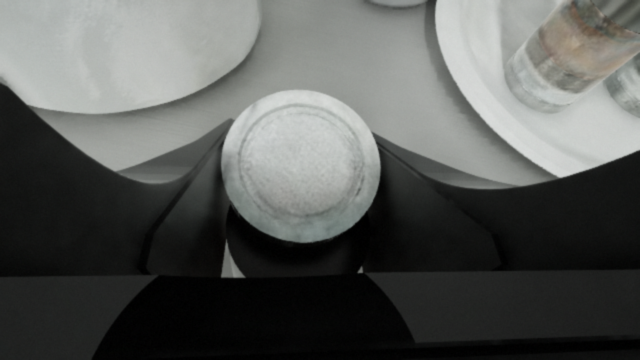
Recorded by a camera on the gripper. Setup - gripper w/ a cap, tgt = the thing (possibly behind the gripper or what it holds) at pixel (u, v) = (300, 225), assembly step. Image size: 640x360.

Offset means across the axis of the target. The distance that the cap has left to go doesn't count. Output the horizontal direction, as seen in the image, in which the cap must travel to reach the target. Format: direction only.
right
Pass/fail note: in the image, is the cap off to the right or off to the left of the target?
Off to the left
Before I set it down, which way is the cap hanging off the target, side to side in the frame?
Left
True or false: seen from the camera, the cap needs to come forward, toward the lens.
True
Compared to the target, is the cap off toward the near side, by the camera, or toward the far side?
Toward the far side, 13 mm.
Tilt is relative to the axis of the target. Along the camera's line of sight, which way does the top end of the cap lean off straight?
Toward the camera
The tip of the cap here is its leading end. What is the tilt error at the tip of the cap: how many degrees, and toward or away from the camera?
9.8° away from the camera
